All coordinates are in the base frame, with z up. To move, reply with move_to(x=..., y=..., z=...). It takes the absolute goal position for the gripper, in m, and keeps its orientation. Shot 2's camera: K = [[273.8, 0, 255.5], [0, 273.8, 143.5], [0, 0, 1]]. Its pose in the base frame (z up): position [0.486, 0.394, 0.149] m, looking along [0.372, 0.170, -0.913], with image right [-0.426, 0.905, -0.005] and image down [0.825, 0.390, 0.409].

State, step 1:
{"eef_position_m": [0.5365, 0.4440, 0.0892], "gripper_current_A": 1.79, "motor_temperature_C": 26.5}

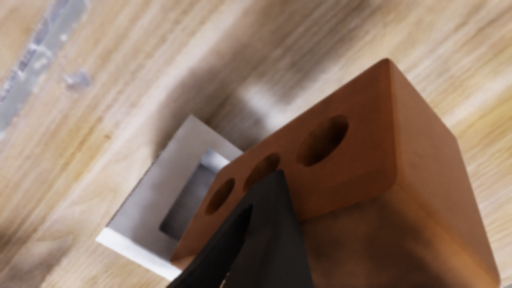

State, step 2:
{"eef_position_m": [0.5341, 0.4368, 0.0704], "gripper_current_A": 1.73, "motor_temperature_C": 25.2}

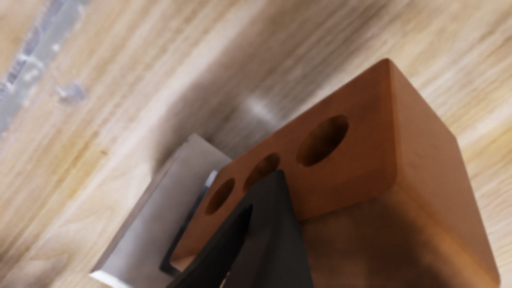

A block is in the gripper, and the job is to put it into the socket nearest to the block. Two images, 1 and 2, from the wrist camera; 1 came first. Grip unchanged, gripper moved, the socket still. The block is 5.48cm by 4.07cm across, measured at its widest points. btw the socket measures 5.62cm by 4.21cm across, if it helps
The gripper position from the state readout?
[0.5341, 0.4368, 0.0704]
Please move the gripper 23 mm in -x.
move_to(x=0.5111, y=0.4368, z=0.0704)
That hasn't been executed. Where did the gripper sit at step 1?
[0.5365, 0.4440, 0.0892]
